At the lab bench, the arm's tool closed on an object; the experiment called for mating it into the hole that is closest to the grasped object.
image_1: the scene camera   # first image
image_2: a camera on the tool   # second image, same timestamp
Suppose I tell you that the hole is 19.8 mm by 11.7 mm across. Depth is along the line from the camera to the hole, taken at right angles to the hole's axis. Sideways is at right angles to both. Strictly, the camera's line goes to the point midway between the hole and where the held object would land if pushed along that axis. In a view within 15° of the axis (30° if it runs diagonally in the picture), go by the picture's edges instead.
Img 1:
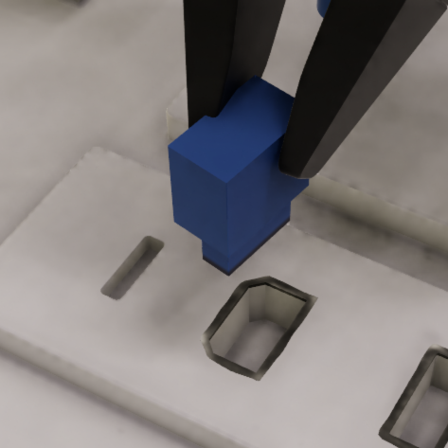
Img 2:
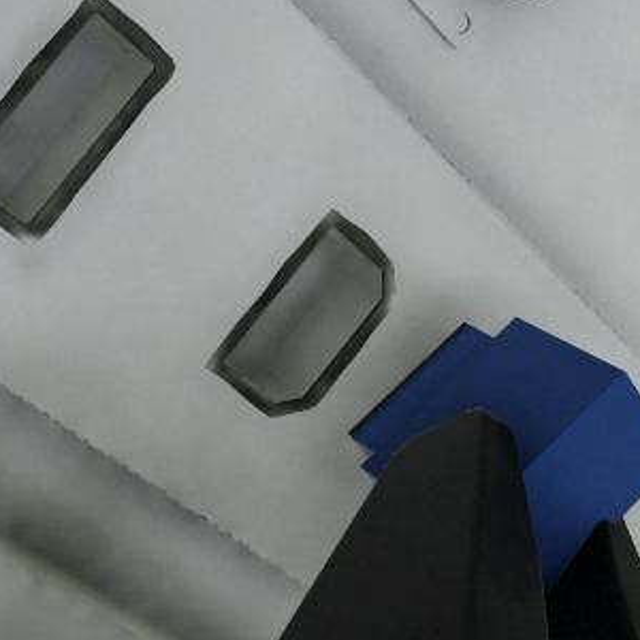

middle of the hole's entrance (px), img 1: [255, 323]
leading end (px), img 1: [242, 236]
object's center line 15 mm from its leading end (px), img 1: [241, 176]
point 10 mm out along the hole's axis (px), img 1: [255, 289]
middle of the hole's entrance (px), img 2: [312, 322]
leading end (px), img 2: [426, 402]
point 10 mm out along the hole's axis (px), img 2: [352, 350]
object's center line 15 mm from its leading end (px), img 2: [504, 453]
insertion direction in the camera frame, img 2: [-0.51, -0.36, 0.78]
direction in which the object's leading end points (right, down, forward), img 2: [-0.51, -0.33, 0.79]
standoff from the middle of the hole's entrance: 23.2 mm
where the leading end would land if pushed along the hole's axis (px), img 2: [327, 332]
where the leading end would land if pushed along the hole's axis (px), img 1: [244, 319]

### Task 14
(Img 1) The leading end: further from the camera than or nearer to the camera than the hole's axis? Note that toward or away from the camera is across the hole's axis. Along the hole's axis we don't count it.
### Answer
further

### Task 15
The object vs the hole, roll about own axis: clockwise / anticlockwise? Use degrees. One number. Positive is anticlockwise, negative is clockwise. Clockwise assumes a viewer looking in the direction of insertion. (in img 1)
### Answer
-10

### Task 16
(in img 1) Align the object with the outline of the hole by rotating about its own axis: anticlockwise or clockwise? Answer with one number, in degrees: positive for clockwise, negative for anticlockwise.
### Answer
-10

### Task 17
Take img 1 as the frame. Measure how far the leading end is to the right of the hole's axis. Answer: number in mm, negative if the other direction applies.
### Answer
-2.1

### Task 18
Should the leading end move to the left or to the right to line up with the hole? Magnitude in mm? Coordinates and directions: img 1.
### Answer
2.1 mm right

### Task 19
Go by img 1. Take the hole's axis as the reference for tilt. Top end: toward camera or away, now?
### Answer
toward

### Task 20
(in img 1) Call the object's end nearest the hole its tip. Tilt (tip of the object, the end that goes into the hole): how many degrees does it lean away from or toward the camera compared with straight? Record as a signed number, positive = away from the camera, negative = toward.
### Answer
2°

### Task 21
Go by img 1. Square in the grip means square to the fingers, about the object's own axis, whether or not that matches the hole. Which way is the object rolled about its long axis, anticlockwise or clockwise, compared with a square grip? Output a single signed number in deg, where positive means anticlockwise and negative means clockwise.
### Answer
-14

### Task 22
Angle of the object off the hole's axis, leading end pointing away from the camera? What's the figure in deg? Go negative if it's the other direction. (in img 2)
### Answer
1
